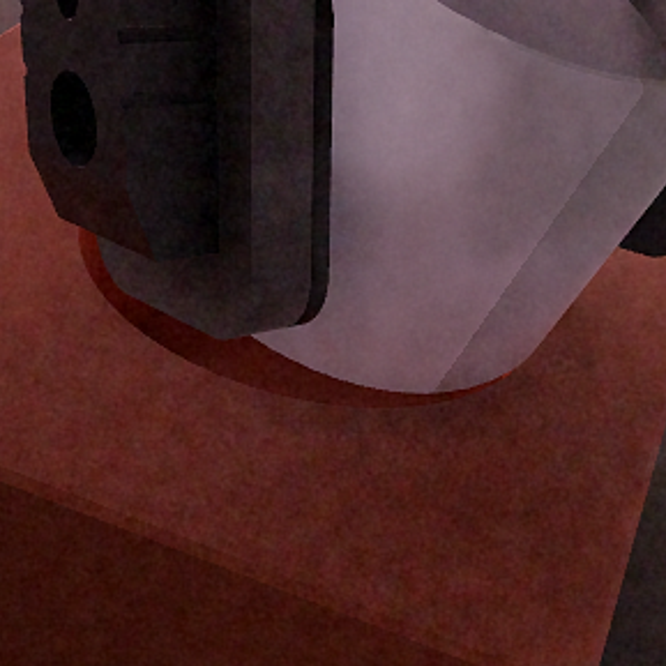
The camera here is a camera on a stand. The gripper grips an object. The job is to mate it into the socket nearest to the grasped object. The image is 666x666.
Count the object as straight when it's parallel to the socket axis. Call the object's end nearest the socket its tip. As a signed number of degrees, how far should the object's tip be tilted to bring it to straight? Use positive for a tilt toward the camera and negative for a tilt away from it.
+9°
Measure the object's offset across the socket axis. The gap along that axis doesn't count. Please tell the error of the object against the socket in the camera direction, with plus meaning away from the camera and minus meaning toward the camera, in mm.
-2 mm
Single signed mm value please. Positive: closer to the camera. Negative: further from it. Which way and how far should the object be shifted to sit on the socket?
-2
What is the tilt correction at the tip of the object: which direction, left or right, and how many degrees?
Right, 10°
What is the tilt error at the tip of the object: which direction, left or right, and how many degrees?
Left, 10°
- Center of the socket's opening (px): (317, 263)
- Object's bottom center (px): (356, 232)
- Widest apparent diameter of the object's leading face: 437 px
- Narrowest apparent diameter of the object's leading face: 265 px
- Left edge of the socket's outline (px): (84, 204)
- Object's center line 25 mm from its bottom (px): (466, 7)
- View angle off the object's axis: 53 degrees
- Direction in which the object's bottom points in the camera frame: [-0.41, 0.60, 0.69]
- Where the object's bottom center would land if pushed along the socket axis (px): (343, 283)
